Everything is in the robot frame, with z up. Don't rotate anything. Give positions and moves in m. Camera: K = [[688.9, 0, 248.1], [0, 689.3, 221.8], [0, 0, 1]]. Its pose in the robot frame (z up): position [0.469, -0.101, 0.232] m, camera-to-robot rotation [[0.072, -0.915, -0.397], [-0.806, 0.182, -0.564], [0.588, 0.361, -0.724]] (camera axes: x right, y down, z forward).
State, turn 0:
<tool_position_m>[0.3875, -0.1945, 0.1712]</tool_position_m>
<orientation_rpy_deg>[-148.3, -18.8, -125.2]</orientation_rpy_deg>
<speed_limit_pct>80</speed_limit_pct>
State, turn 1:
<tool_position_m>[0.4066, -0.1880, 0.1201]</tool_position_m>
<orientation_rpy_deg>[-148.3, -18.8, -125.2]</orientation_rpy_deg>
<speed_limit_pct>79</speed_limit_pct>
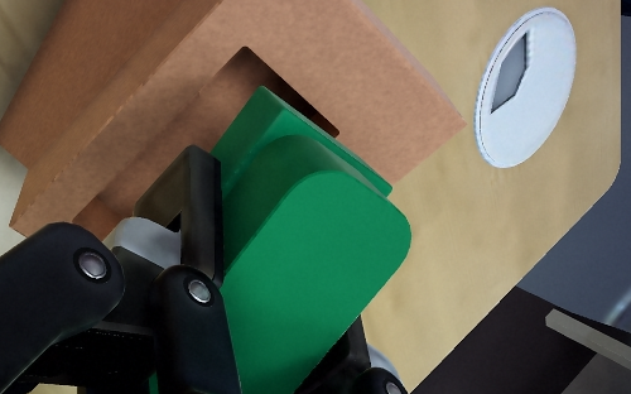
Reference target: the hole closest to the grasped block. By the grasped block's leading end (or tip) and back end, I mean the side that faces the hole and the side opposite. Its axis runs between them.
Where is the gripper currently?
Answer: [0.4066, -0.1880, 0.1201]

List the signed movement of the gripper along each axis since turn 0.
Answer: [0.0191, 0.0065, -0.0511]

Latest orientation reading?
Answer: [-148.3, -18.8, -125.2]
